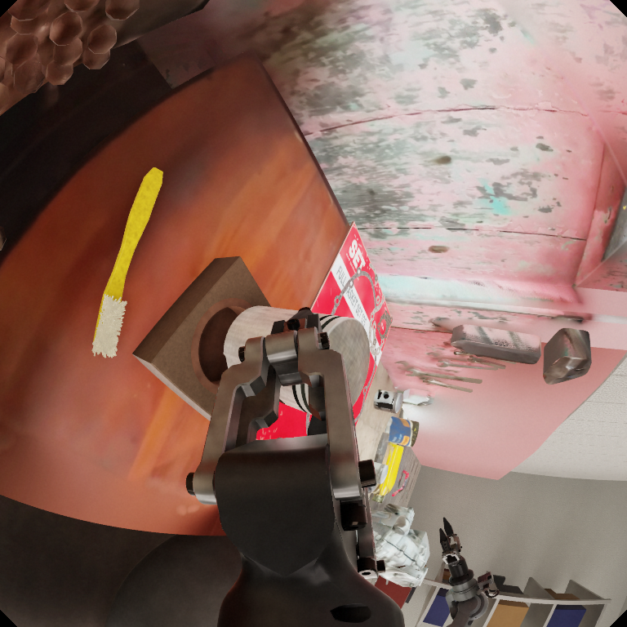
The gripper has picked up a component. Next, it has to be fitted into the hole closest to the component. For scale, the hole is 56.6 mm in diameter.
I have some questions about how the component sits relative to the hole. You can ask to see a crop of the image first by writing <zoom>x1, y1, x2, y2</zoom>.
<zoom>100, 200, 400, 500</zoom>
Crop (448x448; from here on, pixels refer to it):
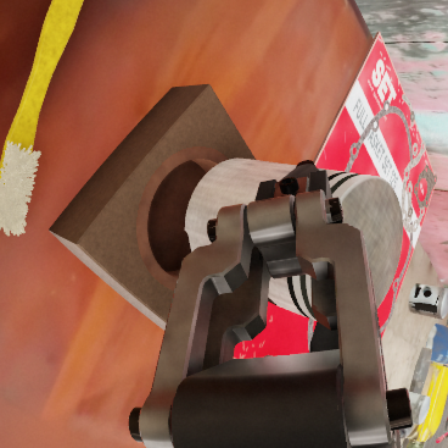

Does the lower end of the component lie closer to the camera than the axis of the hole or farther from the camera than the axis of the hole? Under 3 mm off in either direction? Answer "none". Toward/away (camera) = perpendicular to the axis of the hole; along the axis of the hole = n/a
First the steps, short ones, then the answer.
Leading end at [235, 220], hole at [198, 220]
Gap along the axis ≈ 15.6 mm
Pushed straight in, it lands at [212, 215]
Its miss has a component of 13.0 px farther from the camera
Scale that way ≈ 1.57 px/mm
Offset = 13.0 / 1.57 = 8.3 mm
Answer: farther

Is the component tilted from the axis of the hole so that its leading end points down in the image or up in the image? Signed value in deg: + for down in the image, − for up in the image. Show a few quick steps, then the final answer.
Leading end at [235, 220]
50 mm back along its center line: [323, 244]
If it were straight, that would be at [329, 239]
The difference has a component of 5.8 px down in the image
At about 2.63 px/mm, that's 5.8 / 2.63 = 2.2 mm
Its rear end leans asin(2.2 / 50) = 3° that way, so its leading end points up in the image
Answer: -3

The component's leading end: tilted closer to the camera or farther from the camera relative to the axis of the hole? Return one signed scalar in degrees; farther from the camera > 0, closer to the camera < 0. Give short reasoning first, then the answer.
Leading end at [235, 220]
50 mm back along its center line: [323, 244]
If it were straight, that would be at [329, 239]
The difference has a component of 4.4 px closer to the camera
At about 1.37 px/mm, that's 4.4 / 1.37 = 3.2 mm
Its rear end leans asin(3.2 / 50) = 4° that way, so its leading end points farther from the camera
Answer: 4

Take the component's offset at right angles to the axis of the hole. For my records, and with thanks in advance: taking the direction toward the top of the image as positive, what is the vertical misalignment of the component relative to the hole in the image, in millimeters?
+4.0 mm

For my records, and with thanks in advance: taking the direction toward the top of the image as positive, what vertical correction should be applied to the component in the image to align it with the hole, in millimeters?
-4.0 mm
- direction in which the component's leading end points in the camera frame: [-0.78, -0.10, 0.61]
